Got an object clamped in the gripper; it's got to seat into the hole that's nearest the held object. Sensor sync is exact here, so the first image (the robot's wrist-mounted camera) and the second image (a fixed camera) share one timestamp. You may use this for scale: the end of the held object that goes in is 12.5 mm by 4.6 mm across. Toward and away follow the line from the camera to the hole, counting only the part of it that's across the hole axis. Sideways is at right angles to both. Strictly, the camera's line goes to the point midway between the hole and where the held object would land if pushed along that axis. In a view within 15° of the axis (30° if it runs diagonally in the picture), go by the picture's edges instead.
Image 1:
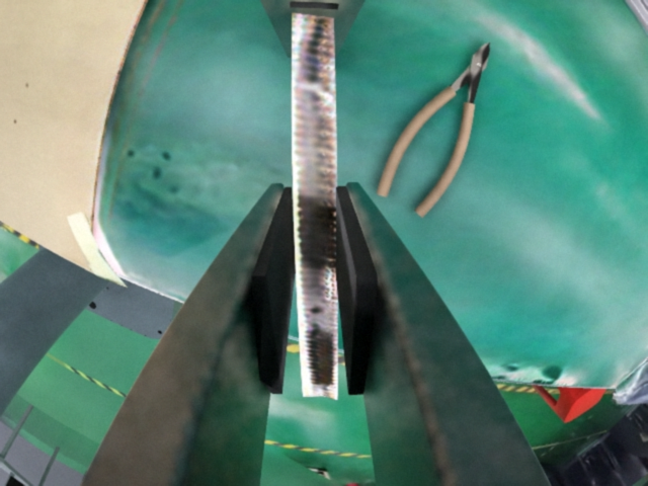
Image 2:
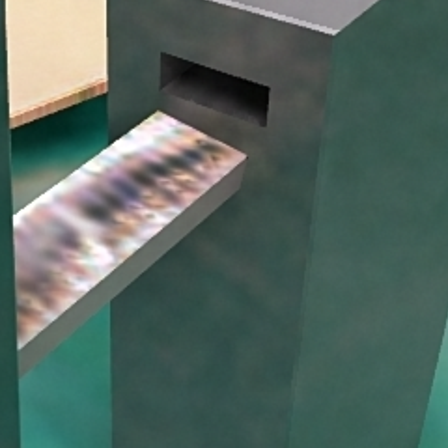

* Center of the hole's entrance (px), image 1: (313,5)
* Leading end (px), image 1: (312,15)
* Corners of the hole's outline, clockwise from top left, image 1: (288,1), (339,3), (337,9), (289,7)
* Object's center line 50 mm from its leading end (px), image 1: (312,178)
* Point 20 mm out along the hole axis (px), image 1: (309,72)
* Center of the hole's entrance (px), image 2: (212,89)
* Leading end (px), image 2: (202,145)
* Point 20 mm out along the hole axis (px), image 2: (96,178)
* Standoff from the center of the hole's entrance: 1 mm
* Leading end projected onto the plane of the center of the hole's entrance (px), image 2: (206,142)
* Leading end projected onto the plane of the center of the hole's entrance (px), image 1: (312,13)
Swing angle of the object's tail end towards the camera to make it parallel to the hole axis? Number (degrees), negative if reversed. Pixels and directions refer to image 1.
-6
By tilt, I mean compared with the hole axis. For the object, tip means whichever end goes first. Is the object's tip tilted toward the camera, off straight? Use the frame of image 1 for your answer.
No.
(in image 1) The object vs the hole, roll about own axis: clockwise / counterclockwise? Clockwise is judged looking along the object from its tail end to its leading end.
Clockwise
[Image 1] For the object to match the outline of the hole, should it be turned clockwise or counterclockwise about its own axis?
Counterclockwise
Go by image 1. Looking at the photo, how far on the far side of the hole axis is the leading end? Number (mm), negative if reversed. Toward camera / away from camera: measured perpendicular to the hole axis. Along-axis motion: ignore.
8
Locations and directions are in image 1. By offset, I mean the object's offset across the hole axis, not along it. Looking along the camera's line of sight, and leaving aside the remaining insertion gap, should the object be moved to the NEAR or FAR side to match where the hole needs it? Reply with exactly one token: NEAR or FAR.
NEAR
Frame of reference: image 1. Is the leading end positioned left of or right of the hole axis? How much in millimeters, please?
0 mm
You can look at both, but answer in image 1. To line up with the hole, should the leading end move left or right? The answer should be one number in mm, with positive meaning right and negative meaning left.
0
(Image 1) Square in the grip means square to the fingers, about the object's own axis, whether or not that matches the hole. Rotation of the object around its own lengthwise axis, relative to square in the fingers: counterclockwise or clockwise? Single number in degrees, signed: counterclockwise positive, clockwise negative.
-6
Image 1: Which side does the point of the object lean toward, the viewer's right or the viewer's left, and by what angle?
The viewer's left, 3°
